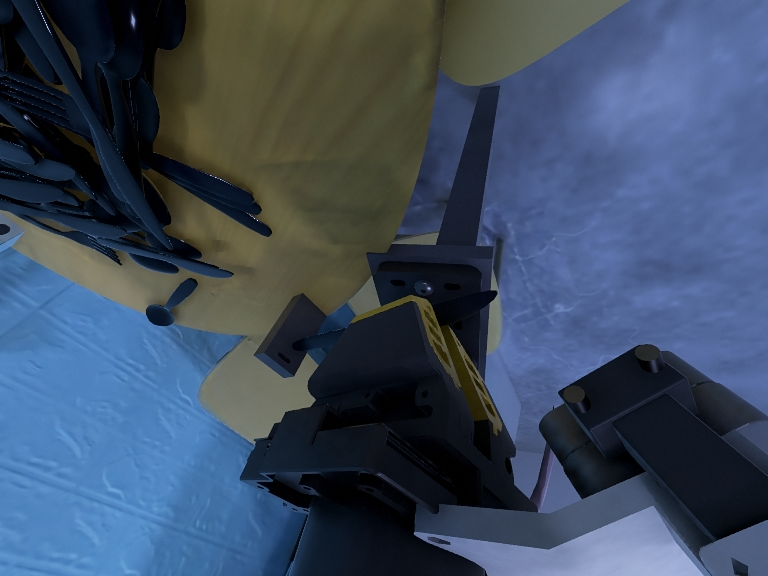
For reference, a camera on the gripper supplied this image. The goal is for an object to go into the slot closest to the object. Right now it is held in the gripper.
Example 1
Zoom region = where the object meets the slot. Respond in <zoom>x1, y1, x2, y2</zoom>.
<zoom>250, 280, 350, 380</zoom>
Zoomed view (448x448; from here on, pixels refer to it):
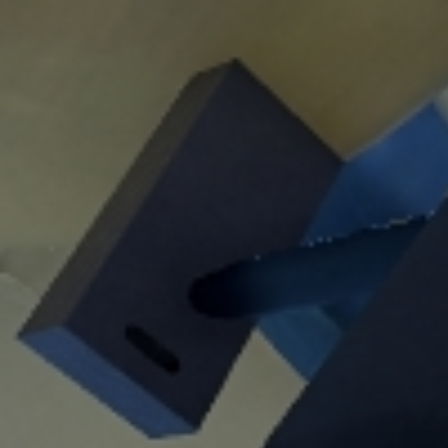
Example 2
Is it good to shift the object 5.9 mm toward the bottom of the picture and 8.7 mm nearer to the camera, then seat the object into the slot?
Yes. It's already straight, so go ahead.
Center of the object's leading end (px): (198, 304)
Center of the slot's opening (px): (152, 349)
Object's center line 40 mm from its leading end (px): (351, 268)
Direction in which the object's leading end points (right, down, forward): [-0.77, 0.25, 0.59]
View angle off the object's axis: 35.8°
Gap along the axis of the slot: 2.3 mm
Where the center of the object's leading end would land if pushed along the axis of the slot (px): (190, 305)
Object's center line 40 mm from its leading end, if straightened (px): (350, 268)
